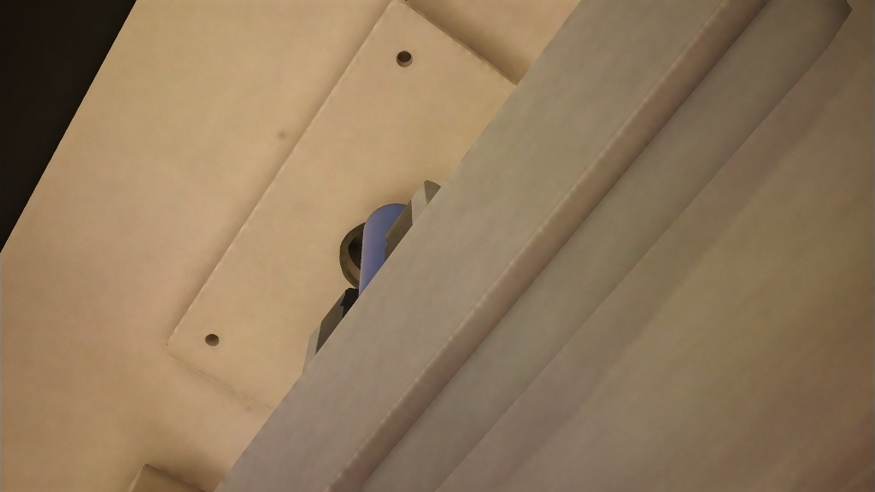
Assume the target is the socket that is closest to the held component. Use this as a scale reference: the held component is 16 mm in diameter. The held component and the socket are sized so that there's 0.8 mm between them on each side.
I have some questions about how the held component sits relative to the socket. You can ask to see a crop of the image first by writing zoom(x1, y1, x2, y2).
zoom(260, 110, 470, 320)
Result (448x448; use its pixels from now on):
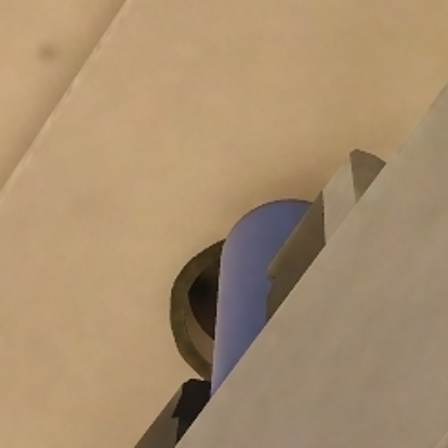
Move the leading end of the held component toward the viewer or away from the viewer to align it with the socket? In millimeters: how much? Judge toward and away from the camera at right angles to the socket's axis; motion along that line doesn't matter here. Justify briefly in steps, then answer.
Leading end at (290, 262), socket at (258, 316)
Gap along the axis ≈ 5.6 mm
Pushed straight in, it lands at (290, 244)
Its miss has a component of 73.1 px toward the viewer
Scale that way ≈ 7.69 px/mm
Offset = 73.1 / 7.69 = 9.5 mm
Final answer: away, 9.5 mm
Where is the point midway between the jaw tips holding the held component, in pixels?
(297, 348)
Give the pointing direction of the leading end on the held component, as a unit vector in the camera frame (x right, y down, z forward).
[-0.06, -0.41, 0.91]
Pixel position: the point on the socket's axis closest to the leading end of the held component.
(257, 336)
